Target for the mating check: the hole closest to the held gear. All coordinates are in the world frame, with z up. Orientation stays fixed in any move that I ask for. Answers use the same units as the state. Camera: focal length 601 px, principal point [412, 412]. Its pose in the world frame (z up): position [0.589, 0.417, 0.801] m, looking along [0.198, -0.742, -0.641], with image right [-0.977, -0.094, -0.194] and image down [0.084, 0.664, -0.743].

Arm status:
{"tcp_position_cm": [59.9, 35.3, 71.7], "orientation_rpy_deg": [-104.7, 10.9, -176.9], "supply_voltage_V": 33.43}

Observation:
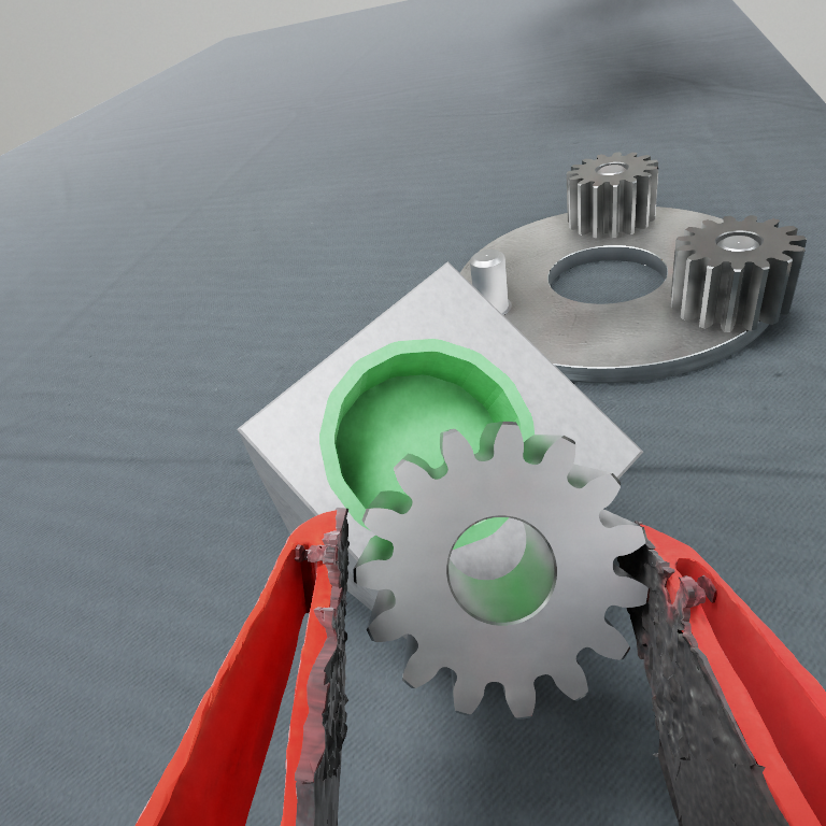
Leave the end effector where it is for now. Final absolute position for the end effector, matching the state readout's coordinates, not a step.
[59.9, 35.3, 71.7]
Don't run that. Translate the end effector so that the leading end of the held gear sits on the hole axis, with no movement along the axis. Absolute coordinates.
[60.4, 33.2, 73.2]
